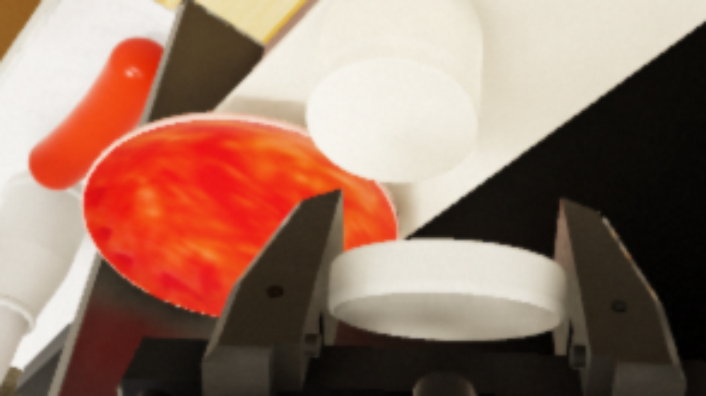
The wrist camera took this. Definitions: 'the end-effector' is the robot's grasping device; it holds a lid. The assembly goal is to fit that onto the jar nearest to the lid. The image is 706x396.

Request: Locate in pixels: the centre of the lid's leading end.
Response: [448, 273]
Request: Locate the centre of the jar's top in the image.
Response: [392, 126]
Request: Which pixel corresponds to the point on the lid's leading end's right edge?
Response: [564, 279]
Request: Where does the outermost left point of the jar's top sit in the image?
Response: [305, 118]
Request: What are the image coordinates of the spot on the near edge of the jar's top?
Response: [395, 59]
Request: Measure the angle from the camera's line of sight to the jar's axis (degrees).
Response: 44.7
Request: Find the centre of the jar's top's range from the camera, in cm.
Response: 20.3 cm
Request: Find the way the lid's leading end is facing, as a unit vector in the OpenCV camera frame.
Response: [0.04, -0.92, 0.39]
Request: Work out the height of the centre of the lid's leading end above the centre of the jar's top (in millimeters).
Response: 42
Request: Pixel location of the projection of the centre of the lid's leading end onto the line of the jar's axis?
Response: [374, 278]
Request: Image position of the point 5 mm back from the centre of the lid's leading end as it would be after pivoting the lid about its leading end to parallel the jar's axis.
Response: [447, 294]
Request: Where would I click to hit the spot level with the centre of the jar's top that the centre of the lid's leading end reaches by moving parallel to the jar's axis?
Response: [455, 120]
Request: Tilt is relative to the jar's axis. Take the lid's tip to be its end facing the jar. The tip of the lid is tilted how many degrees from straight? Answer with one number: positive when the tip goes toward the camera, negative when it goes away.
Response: +21.5°
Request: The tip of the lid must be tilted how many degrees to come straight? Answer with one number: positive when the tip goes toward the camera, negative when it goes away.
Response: -21.5°
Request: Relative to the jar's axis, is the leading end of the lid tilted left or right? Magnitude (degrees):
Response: 1.4 degrees left
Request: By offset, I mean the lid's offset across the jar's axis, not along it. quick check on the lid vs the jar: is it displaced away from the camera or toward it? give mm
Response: toward the camera, 4 mm
